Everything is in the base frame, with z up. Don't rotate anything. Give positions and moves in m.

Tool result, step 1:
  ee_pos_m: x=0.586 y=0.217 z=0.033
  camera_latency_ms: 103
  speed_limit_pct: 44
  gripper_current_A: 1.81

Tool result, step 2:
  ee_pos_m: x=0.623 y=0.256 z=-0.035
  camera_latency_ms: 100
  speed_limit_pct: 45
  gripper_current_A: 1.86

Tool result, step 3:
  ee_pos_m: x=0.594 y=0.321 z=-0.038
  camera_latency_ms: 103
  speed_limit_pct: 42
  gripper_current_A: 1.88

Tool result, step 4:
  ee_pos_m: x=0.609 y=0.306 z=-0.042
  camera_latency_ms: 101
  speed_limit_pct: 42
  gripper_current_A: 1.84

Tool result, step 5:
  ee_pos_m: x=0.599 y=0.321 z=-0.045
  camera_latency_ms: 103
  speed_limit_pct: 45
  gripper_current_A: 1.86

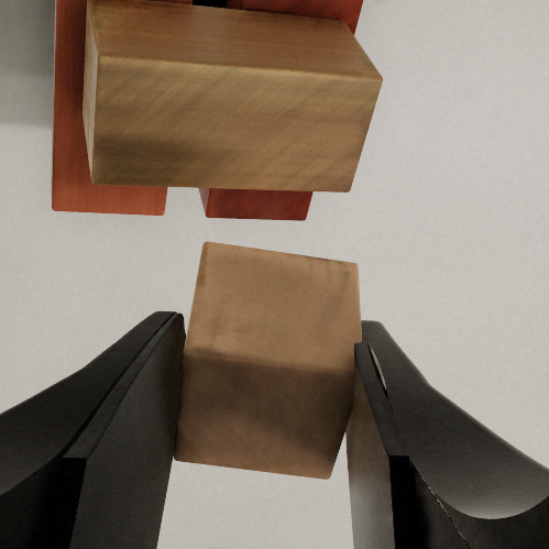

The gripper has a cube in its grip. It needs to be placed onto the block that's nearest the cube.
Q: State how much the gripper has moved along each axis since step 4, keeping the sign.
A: x=-0.010 y=0.015 z=-0.003
